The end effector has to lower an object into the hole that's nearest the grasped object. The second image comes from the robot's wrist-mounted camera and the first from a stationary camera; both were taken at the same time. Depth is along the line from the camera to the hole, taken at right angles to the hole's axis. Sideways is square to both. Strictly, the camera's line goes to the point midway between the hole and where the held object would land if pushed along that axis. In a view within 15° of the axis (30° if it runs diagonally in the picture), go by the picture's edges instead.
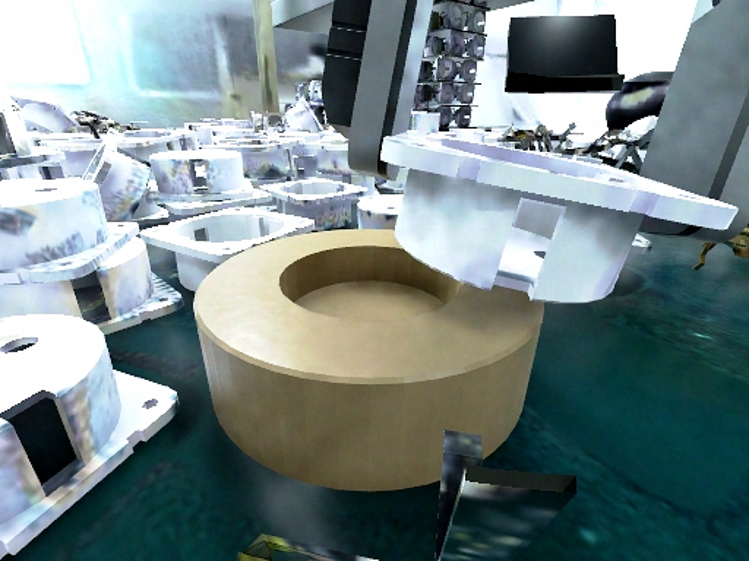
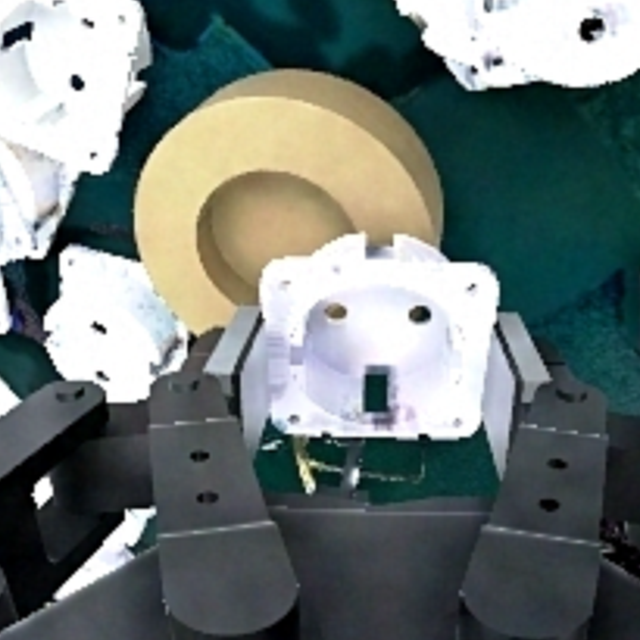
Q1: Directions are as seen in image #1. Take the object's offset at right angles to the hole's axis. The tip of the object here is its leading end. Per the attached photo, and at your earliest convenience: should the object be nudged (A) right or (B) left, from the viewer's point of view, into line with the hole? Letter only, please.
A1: B
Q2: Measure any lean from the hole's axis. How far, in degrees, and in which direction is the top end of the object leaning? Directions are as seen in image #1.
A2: 8.6° to the right
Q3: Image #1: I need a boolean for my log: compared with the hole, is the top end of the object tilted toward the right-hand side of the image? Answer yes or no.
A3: yes
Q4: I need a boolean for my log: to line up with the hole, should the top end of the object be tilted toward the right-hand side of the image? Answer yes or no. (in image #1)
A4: no
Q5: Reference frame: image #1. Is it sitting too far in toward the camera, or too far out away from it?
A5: Too far in toward the camera
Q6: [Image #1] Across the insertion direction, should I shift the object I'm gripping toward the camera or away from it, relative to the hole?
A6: I should shift it away from the camera.
